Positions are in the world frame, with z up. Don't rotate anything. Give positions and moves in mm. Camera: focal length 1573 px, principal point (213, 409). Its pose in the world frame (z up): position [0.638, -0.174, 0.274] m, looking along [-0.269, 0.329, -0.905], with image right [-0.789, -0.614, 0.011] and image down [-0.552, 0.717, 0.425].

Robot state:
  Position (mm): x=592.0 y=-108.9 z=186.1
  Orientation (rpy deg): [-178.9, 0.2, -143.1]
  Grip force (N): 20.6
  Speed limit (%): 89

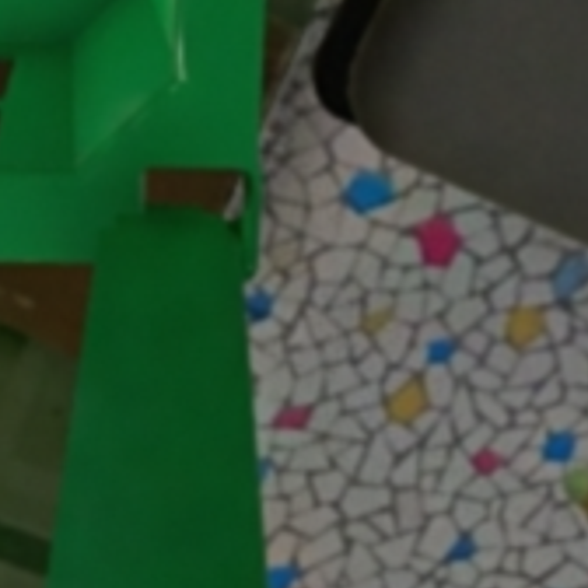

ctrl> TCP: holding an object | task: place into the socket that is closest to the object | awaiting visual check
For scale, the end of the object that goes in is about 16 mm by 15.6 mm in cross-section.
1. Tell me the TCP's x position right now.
592.0

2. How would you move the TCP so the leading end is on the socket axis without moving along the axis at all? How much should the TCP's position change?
x=0.0 y=-5.6 z=0.0

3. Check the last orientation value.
[-178.9, 0.2, -143.1]
